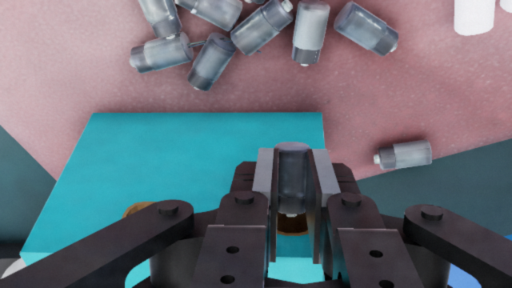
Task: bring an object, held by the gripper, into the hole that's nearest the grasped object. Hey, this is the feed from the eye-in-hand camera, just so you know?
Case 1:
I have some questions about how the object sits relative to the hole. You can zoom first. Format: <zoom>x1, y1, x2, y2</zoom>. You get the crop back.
<zoom>220, 110, 370, 260</zoom>
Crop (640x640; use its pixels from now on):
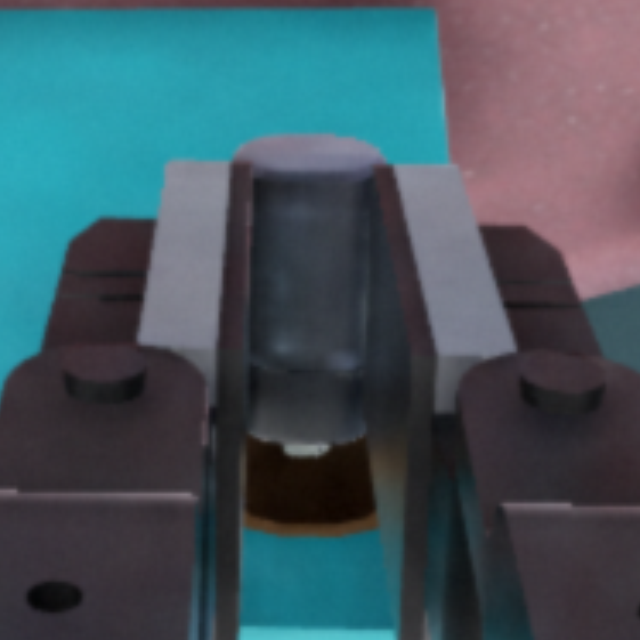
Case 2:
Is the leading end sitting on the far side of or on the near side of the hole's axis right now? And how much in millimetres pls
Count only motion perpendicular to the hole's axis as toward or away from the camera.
0 mm
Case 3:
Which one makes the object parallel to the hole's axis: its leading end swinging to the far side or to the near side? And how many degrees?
22° to the far side
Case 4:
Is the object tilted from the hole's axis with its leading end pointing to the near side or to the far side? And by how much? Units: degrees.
22° to the near side
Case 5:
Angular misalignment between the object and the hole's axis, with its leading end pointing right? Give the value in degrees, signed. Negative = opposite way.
0
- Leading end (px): (304, 448)
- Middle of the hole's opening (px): (308, 464)
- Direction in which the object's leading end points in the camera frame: [0.01, 0.94, 0.33]
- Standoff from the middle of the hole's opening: 3 mm
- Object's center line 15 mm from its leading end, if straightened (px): (305, 325)
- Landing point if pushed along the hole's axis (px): (304, 467)
